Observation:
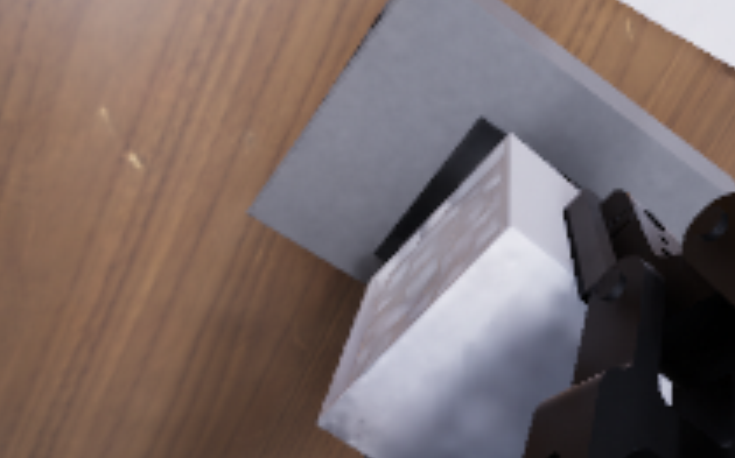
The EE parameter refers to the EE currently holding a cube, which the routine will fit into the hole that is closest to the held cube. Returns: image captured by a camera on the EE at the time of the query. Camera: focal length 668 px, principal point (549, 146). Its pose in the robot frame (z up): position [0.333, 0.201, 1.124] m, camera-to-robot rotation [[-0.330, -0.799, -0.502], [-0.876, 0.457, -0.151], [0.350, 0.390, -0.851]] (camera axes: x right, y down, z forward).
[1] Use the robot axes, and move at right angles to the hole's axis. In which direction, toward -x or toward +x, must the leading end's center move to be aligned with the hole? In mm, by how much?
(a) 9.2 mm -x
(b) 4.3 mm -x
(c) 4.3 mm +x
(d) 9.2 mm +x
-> b
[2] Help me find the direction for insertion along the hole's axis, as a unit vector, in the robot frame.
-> [-0.18, -0.26, -0.95]
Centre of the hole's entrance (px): (497, 235)
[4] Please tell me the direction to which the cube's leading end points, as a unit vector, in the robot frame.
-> [-0.19, -0.24, -0.95]
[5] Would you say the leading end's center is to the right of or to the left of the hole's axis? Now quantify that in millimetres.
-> Right, 5.1 mm
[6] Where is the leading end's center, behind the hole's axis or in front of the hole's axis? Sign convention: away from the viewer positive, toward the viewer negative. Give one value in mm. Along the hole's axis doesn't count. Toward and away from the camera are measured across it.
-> -6.9
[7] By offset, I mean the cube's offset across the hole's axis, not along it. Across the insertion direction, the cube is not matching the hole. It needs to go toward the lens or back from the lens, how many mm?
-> Back from the lens, 6.9 mm.
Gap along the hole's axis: 30.9 mm
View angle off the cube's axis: 30 degrees
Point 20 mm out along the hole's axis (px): (495, 270)
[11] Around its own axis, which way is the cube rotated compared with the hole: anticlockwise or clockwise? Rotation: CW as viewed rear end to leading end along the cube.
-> Clockwise
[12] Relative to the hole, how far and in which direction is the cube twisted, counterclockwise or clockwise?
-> It's twisted 5° clockwise.
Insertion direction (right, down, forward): [-0.05, -0.35, 0.94]
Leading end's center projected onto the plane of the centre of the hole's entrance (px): (515, 215)
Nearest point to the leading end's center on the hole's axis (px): (494, 292)
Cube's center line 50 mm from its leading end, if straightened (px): (514, 408)
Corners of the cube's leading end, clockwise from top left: (510, 131), (658, 257), (518, 388), (368, 281)
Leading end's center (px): (514, 269)
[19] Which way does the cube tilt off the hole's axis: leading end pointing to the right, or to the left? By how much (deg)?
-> Left, 1 degree
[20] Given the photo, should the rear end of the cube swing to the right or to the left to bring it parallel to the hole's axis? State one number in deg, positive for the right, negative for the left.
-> -1
